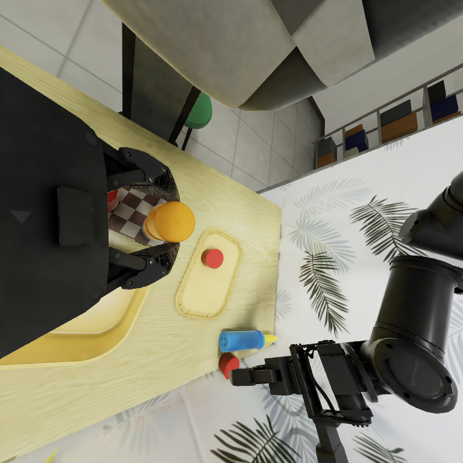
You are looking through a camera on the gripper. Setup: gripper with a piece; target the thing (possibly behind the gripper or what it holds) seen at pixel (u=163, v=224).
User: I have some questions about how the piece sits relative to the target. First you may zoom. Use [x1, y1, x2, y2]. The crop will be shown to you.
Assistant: [100, 180, 200, 280]
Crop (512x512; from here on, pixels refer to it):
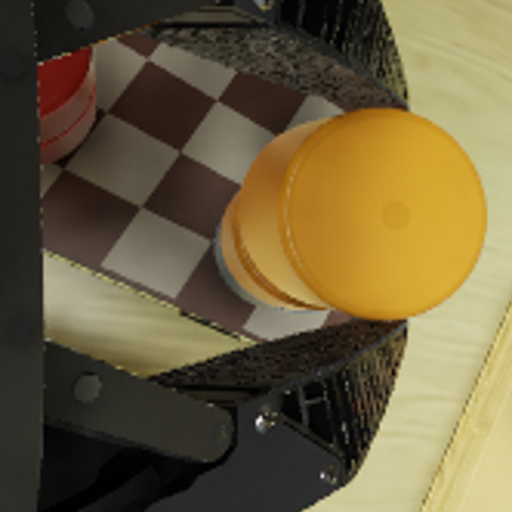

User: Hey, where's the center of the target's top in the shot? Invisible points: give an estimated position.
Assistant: (326,229)

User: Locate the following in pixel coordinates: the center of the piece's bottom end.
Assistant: (341,214)

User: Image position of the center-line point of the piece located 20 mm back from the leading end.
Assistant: (369,215)

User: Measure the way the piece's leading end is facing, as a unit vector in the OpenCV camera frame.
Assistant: [-0.70, -0.06, 0.71]

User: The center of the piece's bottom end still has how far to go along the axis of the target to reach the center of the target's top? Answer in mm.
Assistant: Hard to tell from nearly end-on: probably 13 to 41 mm. A side view would settle it.

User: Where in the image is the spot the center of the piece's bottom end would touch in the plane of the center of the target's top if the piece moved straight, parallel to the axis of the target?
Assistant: (313,227)

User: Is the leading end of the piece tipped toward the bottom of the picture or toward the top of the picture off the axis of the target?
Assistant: Up

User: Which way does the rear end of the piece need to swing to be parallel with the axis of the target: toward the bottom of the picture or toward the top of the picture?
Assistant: Up

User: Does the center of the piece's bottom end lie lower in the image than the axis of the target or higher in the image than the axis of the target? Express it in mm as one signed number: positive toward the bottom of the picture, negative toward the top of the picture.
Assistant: -0.4

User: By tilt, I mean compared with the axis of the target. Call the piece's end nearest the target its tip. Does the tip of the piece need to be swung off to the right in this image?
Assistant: Yes.

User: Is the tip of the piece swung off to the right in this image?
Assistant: No.

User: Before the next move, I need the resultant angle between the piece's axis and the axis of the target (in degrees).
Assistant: 9
